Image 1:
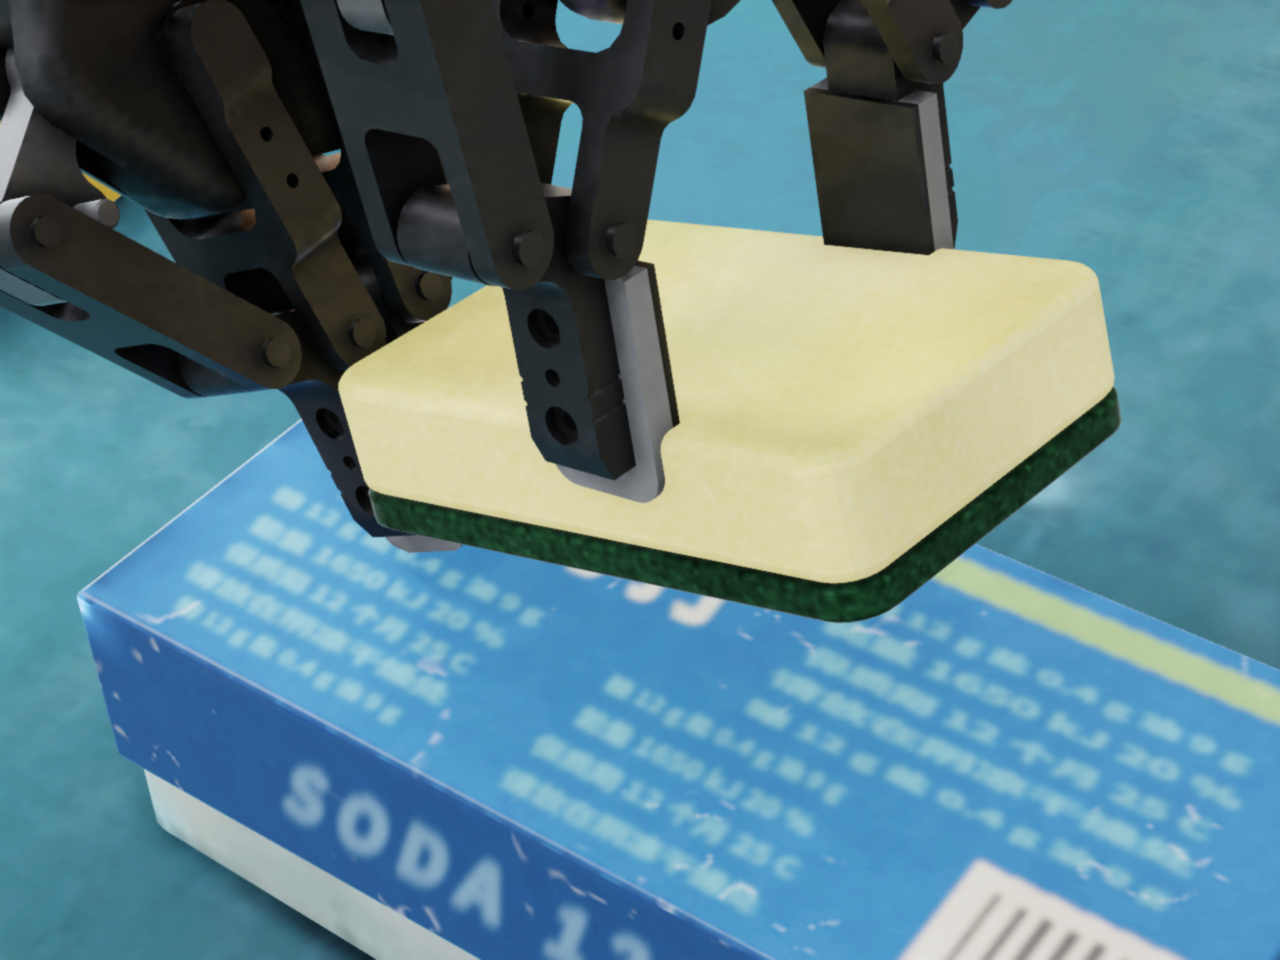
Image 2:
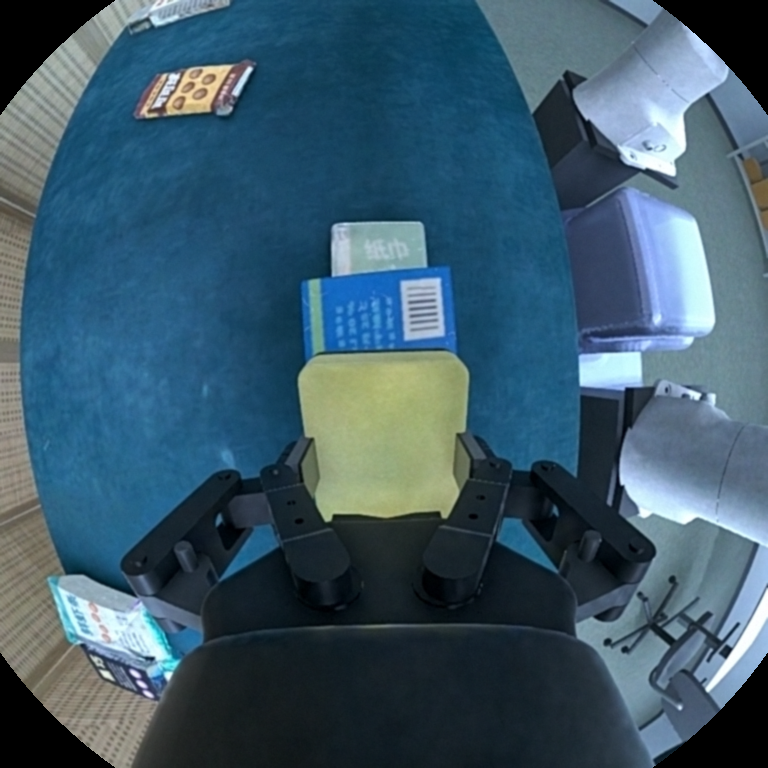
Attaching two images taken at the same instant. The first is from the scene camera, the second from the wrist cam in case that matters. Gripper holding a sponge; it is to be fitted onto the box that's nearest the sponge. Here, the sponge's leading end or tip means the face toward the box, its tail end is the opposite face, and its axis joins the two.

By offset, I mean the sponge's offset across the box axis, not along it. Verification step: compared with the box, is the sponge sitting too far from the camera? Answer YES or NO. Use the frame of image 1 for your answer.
YES
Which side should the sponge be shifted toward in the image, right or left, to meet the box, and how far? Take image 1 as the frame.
Left, 4.4 mm
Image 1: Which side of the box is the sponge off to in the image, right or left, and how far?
Right, 4.4 mm
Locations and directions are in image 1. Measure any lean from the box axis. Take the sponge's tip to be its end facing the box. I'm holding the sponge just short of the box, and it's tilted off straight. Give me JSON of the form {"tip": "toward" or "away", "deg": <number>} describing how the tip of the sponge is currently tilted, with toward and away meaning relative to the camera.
{"tip": "toward", "deg": 14}
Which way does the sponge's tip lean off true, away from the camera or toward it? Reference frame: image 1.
Toward
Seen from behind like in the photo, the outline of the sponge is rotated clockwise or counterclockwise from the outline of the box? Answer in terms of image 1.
clockwise
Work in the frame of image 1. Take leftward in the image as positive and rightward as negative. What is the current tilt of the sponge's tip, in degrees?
-8°
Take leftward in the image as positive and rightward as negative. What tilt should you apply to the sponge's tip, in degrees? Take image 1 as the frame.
8°
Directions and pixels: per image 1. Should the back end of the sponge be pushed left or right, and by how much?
Right, 8°
